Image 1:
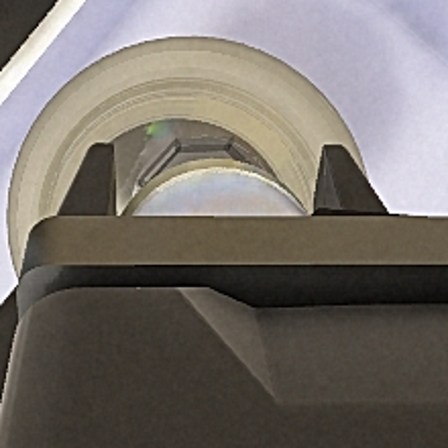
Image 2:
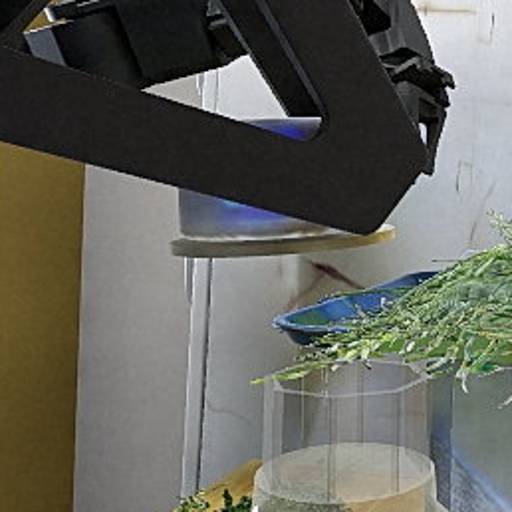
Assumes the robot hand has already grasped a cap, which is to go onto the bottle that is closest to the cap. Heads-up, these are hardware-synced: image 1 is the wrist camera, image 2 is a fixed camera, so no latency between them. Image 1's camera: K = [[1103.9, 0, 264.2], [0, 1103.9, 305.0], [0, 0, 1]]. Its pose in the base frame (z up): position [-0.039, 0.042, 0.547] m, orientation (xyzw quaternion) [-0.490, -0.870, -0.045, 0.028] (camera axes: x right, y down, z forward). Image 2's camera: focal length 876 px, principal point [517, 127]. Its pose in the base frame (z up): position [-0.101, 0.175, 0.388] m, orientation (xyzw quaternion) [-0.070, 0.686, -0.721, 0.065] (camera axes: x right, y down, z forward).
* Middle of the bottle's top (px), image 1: [207, 206]
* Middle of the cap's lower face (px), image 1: [215, 265]
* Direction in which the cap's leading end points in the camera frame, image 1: [-0.09, -0.12, 0.99]
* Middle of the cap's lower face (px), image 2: [285, 243]
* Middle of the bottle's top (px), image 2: [348, 376]
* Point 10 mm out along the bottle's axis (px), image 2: [349, 310]
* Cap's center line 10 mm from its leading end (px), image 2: [283, 177]
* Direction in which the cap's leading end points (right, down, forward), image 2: [0.05, 1.00, -0.03]
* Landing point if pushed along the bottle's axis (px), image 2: [282, 381]
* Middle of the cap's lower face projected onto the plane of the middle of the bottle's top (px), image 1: [209, 263]
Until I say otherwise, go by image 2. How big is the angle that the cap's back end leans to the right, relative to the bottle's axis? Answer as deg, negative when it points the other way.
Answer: -4
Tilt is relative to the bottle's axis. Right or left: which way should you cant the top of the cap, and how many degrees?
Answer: Right, 4 degrees
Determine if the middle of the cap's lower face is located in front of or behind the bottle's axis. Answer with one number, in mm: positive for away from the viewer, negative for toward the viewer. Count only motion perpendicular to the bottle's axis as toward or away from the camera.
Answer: -1.6
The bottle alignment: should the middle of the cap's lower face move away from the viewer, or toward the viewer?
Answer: Away
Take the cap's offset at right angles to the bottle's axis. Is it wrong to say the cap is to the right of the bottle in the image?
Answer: Yes
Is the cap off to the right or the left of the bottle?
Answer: It's off to the left.
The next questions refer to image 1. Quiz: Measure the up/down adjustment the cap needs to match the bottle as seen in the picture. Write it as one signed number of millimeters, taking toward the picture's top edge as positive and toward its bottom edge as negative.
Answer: +9.9 mm
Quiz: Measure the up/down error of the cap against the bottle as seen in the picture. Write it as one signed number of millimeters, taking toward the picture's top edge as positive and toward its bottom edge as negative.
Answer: -9.9 mm
